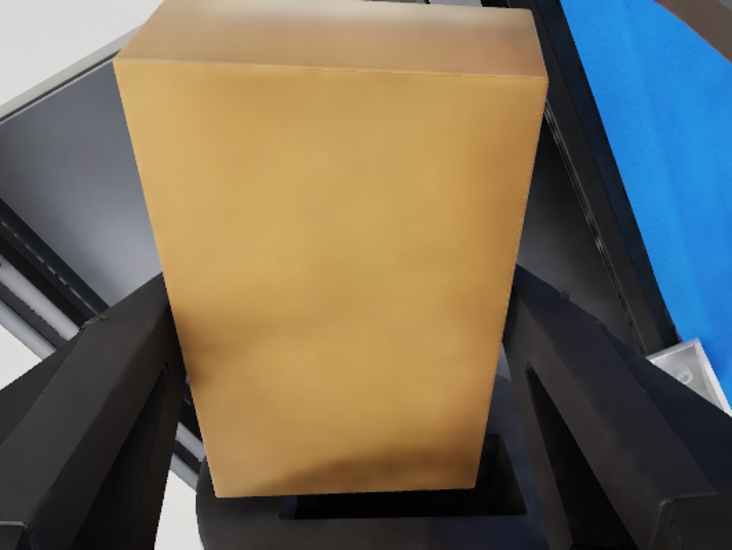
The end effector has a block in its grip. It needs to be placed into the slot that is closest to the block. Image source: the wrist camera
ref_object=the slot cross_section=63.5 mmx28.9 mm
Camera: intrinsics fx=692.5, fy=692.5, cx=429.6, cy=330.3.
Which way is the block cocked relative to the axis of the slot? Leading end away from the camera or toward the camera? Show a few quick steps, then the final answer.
If it were straight, the block would be seen about 42° from end-on
It's seen about 38° from end-on
Its rear end leans 42 - 38 = 4° toward the camera, so its leading end points away from the camera
=> Away
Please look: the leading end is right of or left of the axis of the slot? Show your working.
Leading end at (347, 448), slot at (402, 473)
Gap along the axis ≈ 10.0 mm
Pushed straight in, it lands at (346, 473)
Its miss has a component of 55.5 px left
Scale that way ≈ 3.74 px/mm
Offset = 55.5 / 3.74 = 14.8 mm
=> Left
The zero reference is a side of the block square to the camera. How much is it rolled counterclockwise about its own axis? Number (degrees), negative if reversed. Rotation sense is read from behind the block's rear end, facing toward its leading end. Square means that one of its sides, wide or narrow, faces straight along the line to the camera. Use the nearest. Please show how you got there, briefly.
Across its leading end, its midline runs from (224, 451) to (466, 445)
Square to the camera, that would run from (224, 450) to (466, 446)
So it's rolled about 1° counterclockwise
=> +1
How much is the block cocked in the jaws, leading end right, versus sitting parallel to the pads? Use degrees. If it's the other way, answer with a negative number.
-1
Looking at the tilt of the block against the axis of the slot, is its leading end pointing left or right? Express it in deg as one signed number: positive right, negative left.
+1
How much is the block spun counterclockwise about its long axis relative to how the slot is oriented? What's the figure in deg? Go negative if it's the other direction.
0
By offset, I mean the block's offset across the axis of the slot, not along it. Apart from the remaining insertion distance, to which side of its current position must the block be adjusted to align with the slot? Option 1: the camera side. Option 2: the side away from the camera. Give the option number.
2
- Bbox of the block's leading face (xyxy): [219, 406, 471, 499]
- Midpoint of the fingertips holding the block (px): (351, 282)
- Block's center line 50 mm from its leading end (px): (348, 300)
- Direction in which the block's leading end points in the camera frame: [-0.08, 0.73, 0.67]
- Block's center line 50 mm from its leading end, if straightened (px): (354, 288)
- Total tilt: 5 degrees
